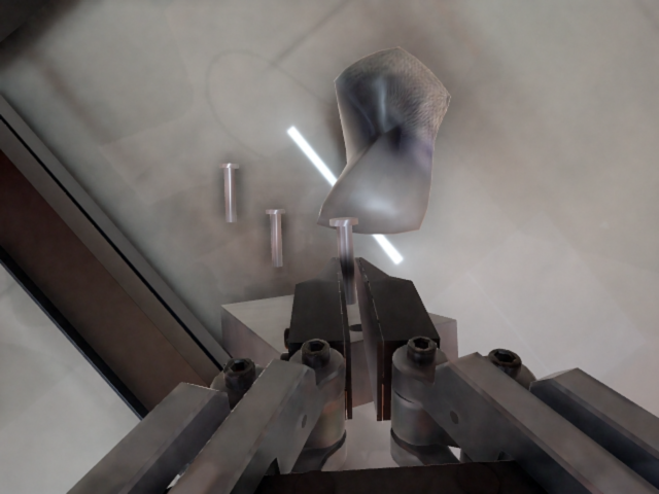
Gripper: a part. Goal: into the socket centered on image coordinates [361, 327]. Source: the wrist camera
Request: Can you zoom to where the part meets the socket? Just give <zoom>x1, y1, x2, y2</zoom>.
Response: <zoom>270, 210, 420, 360</zoom>
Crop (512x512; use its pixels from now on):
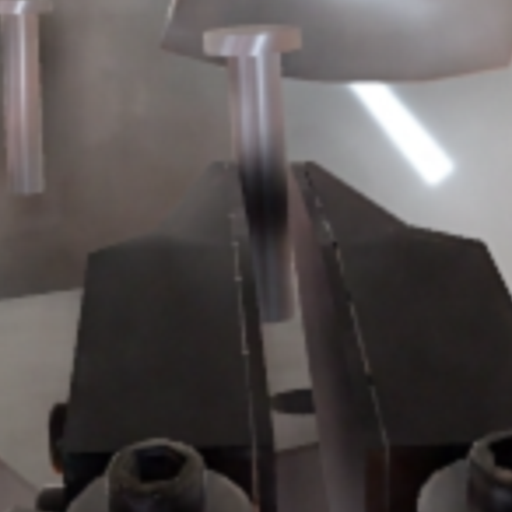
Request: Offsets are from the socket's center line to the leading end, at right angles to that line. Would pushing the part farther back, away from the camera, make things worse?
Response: Yes
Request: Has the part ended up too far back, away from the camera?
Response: Yes
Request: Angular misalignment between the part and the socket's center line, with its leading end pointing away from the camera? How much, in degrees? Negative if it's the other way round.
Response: +6
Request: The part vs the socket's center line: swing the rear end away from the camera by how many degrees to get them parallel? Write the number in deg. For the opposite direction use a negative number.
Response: +6
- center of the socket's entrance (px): (313, 400)
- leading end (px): (269, 315)
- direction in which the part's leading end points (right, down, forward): [0.07, 0.98, 0.16]
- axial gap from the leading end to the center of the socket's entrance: 0.0067 m
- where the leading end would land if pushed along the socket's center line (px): (273, 378)
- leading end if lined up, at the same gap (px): (309, 333)
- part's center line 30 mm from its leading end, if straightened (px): (253, 28)
